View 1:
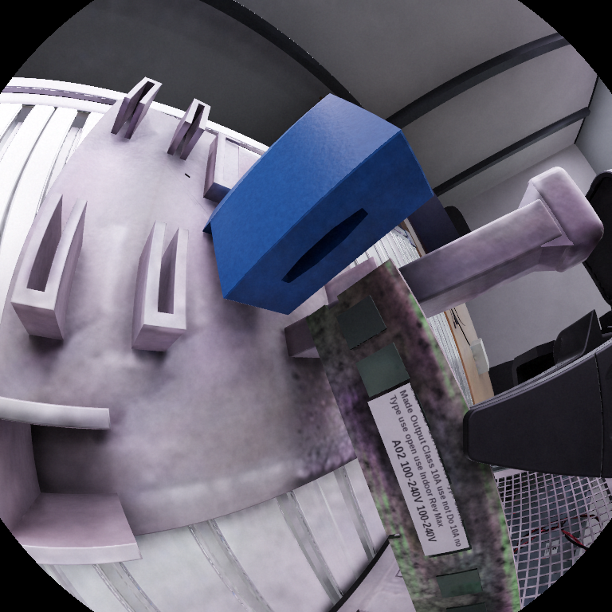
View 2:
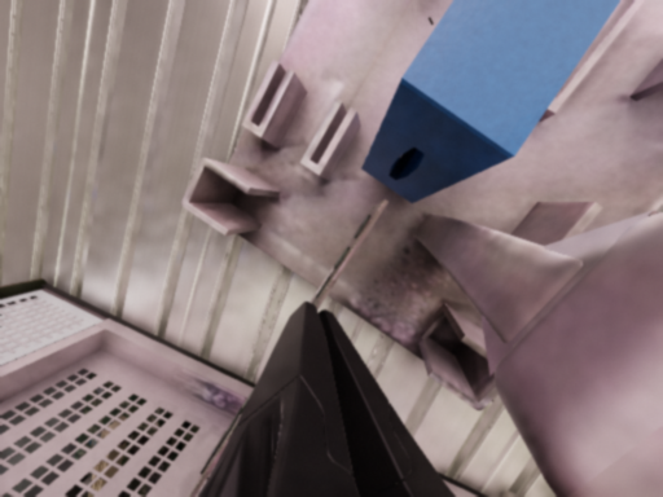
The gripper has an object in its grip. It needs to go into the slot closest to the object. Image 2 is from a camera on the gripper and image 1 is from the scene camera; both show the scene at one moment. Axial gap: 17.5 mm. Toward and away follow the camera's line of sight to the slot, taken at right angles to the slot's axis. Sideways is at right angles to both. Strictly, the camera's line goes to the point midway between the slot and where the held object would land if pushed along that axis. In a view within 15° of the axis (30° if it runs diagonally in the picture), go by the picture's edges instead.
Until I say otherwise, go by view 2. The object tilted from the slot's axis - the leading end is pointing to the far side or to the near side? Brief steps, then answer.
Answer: Leading end at x=379, y=204
50 mm back along its center line: x=310, y=310
If it were straight, that would be at x=307, y=310
The difference has a component of 1.7 px to the far side
At about 0.64 px/mm, that's 1.7 / 0.64 = 2.7 mm
Its back end leans asin(2.7 / 50) = 3° that way, so its leading end points to the near side
Answer: near side
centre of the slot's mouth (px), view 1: x=323, y=248
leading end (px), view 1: x=346, y=290
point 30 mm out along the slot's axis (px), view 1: x=365, y=326
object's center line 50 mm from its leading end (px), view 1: x=419, y=461
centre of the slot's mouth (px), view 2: x=403, y=166
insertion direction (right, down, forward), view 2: [0.56, -0.83, -0.01]
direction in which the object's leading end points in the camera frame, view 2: [0.54, -0.84, -0.07]
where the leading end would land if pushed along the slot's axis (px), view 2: x=404, y=167
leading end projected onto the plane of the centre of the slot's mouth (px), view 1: x=323, y=248
